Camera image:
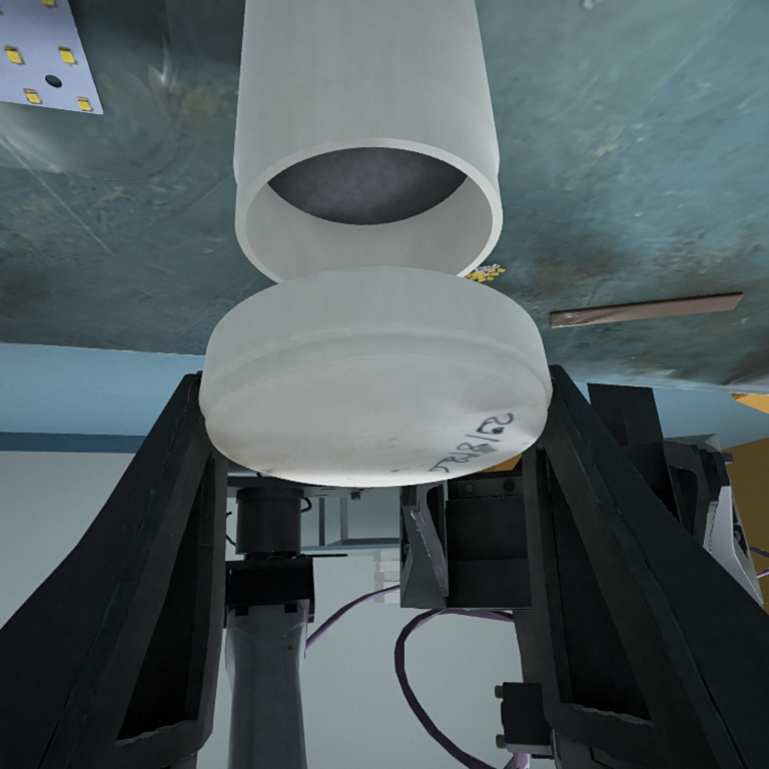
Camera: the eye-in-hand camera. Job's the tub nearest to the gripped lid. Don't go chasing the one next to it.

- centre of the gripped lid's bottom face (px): [375, 367]
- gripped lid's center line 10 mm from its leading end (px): [377, 414]
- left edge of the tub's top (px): [238, 244]
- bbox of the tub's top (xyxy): [235, 137, 501, 302]
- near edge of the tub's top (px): [365, 136]
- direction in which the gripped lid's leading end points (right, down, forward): [-0.03, -0.89, 0.45]
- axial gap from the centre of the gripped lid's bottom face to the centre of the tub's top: 26 mm
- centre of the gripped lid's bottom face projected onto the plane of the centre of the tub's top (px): [370, 252]
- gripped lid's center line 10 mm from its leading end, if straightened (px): [377, 416]
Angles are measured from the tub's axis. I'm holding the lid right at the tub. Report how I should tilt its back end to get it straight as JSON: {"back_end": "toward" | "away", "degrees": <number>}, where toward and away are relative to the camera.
{"back_end": "away", "degrees": 6.4}
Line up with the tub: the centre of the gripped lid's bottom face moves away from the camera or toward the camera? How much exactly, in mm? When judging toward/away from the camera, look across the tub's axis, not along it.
5 mm toward
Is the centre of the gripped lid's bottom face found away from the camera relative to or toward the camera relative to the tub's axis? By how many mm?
5 mm away
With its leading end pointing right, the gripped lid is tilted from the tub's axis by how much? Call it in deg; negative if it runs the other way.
0.6
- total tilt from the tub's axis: 6.4°
